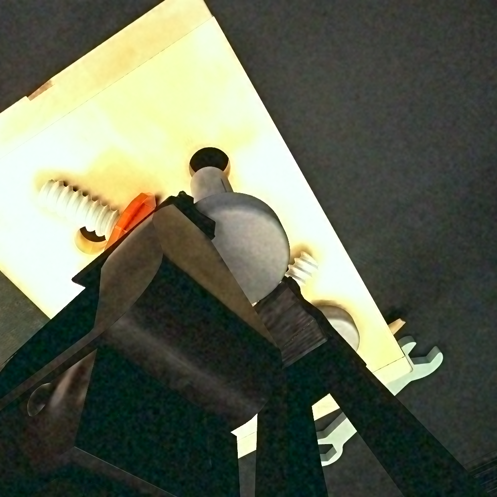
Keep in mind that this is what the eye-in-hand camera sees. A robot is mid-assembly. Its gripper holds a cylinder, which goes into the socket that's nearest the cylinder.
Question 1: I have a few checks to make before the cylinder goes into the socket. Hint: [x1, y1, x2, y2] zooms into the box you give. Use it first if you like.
[160, 120, 310, 270]
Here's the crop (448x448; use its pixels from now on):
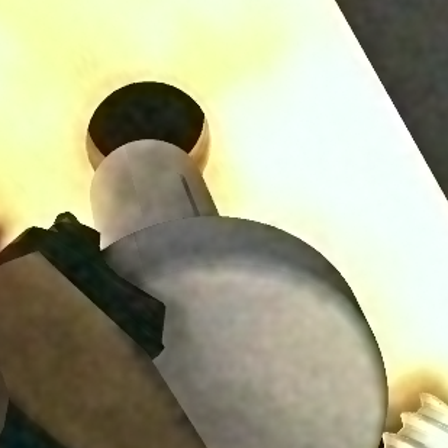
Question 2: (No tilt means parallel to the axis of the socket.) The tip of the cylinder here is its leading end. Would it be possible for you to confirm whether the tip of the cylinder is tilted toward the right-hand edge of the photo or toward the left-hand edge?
It is tilted toward the left-hand edge.
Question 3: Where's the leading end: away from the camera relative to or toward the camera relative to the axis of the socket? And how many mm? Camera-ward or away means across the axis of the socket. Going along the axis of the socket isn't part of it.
away, 1.8 mm
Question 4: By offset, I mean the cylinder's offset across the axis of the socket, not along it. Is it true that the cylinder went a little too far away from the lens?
Yes
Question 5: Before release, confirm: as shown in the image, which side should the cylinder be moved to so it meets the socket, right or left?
Right
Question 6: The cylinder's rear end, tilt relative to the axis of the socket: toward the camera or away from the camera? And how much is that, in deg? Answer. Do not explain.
away, 2°
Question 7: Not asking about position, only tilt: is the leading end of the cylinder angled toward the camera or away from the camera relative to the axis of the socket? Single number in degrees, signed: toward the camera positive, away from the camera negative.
2
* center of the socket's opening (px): [149, 143]
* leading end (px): [147, 193]
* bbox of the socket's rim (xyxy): [86, 82, 211, 201]
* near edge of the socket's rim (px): [141, 81]
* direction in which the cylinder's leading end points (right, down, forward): [-0.18, -0.49, 0.85]
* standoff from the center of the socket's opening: 13.2 mm
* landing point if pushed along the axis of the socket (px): [142, 157]
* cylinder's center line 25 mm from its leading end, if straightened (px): [157, 275]
